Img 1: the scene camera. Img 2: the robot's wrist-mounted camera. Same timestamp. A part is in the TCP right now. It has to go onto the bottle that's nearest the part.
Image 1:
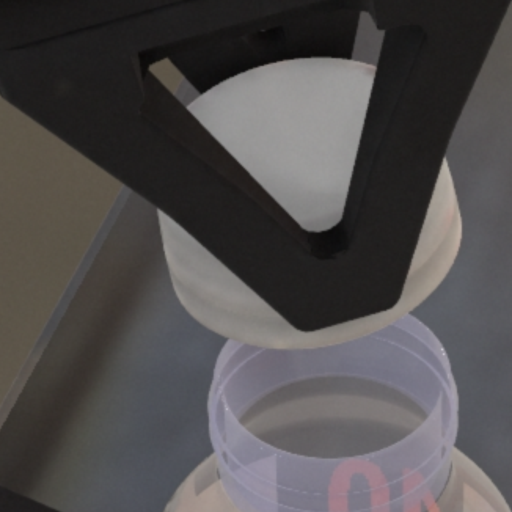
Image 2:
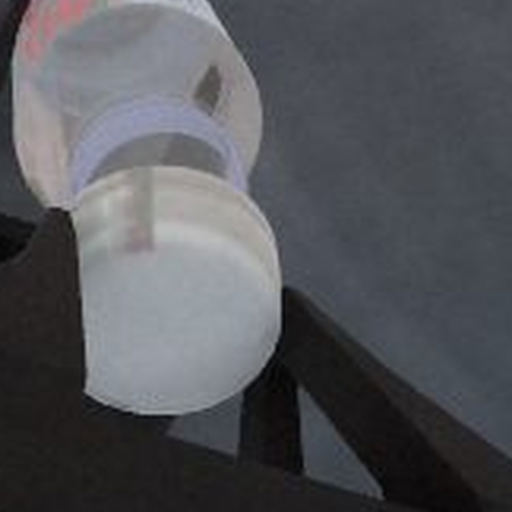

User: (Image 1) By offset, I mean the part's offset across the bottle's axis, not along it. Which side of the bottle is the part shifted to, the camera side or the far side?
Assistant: The far side, 2.8 mm.
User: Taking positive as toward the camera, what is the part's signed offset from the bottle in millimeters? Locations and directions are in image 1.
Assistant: -2.8 mm
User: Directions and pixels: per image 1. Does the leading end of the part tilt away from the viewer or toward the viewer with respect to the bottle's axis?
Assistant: toward
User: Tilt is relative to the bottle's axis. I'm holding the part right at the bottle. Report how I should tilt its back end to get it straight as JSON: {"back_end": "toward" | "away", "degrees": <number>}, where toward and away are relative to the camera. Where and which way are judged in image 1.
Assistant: {"back_end": "toward", "degrees": 2}
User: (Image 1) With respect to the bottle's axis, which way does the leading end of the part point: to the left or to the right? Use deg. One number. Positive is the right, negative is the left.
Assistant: 9
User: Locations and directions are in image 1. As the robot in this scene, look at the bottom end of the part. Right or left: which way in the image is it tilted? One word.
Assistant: right
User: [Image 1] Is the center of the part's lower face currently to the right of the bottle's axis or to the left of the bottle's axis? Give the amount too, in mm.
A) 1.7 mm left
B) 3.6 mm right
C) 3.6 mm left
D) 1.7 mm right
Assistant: A
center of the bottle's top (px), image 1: (332, 375)
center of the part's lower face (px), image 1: (317, 251)
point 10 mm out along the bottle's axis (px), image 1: (331, 327)
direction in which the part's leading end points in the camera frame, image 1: [0.15, 0.71, 0.69]
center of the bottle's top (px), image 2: (162, 208)
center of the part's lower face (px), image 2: (160, 262)
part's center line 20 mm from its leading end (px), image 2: (161, 331)
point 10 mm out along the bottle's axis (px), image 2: (169, 231)
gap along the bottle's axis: 22.3 mm
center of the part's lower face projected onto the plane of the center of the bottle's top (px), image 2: (145, 208)
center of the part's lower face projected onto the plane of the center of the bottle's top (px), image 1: (320, 362)
